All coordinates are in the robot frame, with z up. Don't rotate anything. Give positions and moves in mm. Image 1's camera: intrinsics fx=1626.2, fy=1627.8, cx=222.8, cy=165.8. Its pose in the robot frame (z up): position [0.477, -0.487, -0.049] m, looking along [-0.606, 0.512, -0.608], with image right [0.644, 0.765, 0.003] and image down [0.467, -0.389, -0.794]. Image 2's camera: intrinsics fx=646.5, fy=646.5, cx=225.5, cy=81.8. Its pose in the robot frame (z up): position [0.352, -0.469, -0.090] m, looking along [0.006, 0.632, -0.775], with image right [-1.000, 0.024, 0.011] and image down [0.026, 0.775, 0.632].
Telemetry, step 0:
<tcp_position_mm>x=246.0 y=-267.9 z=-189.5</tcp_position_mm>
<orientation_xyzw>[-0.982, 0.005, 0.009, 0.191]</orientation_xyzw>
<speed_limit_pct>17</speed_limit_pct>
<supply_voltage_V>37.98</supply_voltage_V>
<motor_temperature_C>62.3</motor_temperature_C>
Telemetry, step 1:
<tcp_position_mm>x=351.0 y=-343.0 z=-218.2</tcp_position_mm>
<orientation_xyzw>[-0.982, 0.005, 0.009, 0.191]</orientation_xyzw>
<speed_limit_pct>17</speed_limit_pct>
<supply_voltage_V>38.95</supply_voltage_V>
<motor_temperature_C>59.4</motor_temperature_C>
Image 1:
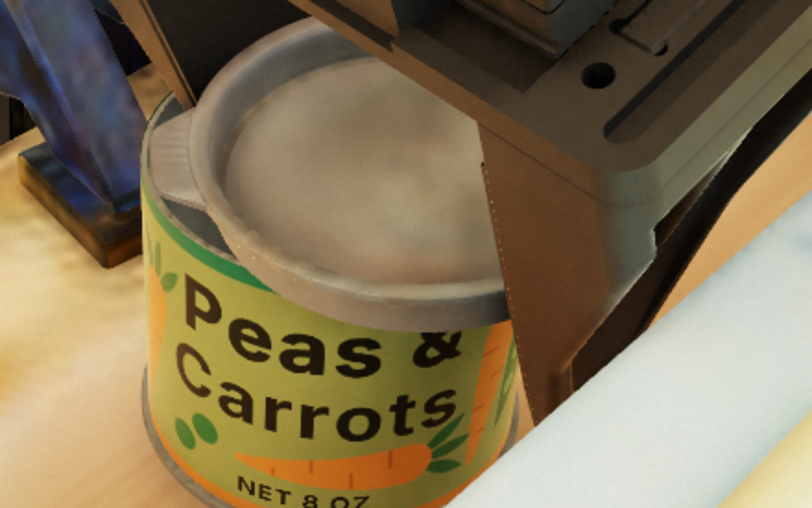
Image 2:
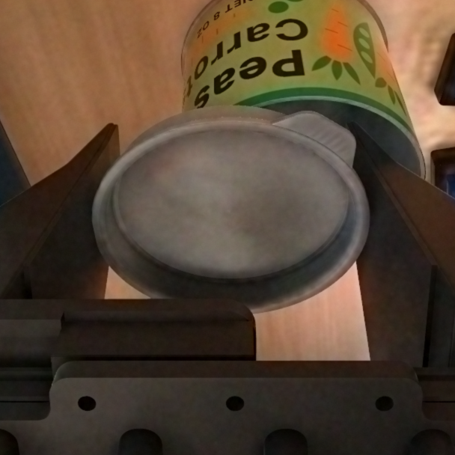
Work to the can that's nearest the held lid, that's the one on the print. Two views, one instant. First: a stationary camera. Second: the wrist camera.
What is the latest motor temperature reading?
59.4 C

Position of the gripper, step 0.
x=246.0 y=-267.9 z=-189.5

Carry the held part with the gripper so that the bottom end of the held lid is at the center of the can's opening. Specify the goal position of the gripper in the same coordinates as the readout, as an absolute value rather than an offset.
x=332.9 y=-339.7 z=-224.1
